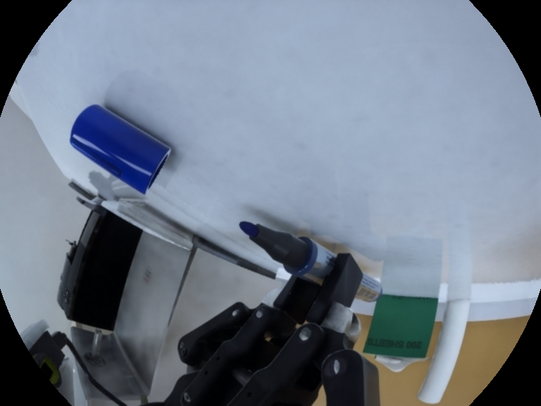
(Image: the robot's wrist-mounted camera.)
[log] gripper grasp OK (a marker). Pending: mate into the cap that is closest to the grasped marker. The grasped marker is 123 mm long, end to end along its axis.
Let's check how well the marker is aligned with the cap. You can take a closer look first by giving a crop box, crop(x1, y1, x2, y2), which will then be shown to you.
crop(110, 120, 320, 330)
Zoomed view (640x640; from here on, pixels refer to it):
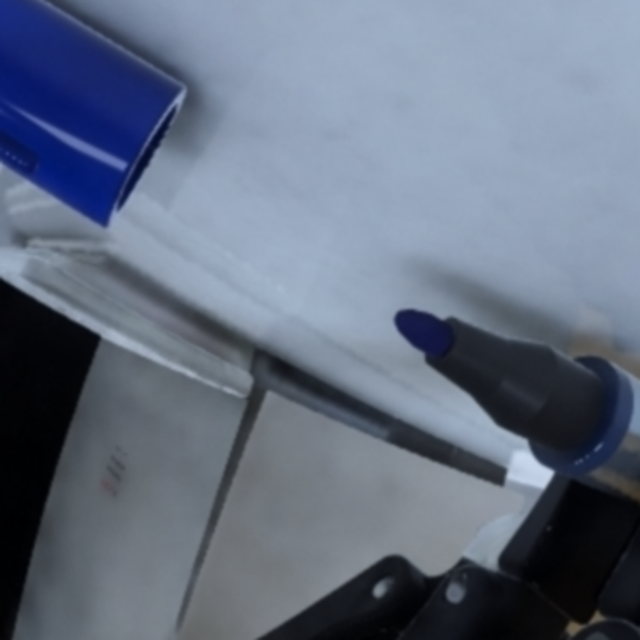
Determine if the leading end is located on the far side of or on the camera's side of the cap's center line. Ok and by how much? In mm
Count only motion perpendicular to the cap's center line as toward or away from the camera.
Hard to tell from this view: somewhere between 8.0 mm to the camera's side and 4.0 mm to the far side. A closer look or another angle would help.
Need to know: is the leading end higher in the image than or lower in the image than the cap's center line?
Lower
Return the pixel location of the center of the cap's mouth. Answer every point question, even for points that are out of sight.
x=146, y=157
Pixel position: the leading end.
x=395, y=315
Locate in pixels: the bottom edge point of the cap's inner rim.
x=116, y=212
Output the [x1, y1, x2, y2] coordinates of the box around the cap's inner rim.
[115, 103, 177, 212]
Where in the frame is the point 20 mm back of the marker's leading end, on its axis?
x=516, y=381
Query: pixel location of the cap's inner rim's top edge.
x=177, y=103
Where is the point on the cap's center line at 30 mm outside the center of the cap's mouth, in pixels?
x=366, y=283
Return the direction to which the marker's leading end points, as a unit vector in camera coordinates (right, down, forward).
[-0.74, -0.50, -0.46]
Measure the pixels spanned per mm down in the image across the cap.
9.2
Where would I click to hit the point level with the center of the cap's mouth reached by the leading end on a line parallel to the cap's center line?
x=136, y=170
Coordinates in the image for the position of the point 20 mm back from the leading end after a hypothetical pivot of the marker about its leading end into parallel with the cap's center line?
x=517, y=376
